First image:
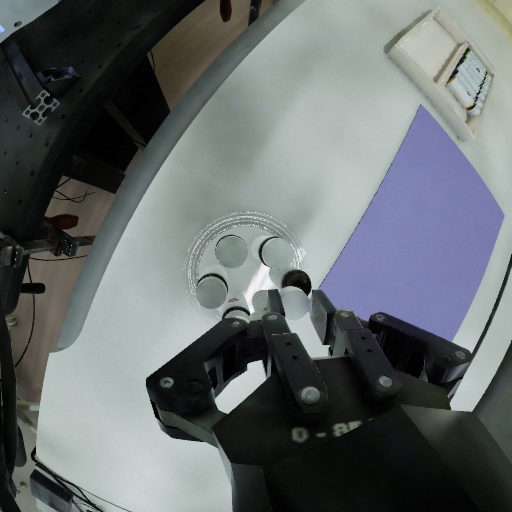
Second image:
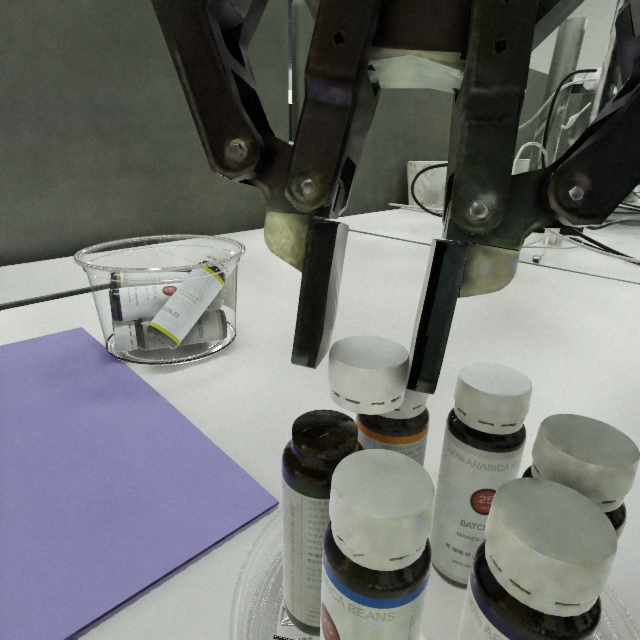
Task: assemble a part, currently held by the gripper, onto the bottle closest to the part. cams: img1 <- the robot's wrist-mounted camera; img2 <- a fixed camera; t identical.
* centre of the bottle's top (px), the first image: [300, 287]
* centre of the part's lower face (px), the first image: [289, 300]
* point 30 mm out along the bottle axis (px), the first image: [313, 297]
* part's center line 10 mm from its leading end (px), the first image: [293, 304]
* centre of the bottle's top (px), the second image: [325, 427]
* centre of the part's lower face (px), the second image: [366, 394]
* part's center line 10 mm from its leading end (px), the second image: [368, 362]
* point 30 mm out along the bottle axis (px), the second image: [328, 327]
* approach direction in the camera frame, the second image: [-0.02, 0.93, 0.37]
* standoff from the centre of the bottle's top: 8.0 mm
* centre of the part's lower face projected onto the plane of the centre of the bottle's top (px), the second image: [364, 418]
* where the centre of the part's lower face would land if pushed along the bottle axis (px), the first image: [286, 297]

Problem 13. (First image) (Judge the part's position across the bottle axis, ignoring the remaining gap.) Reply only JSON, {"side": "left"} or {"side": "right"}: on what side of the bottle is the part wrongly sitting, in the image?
{"side": "left"}

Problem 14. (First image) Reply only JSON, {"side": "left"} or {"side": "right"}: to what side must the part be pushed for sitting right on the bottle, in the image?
{"side": "right"}

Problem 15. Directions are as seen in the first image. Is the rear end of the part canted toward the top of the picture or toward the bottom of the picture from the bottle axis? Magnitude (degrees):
0.3 degrees down

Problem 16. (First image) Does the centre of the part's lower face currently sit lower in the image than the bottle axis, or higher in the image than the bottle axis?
lower

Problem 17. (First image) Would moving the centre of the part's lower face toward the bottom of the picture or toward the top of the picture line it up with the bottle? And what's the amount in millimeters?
7.3 mm up

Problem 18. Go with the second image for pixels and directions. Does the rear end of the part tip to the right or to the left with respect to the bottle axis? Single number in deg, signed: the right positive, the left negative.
-0.2
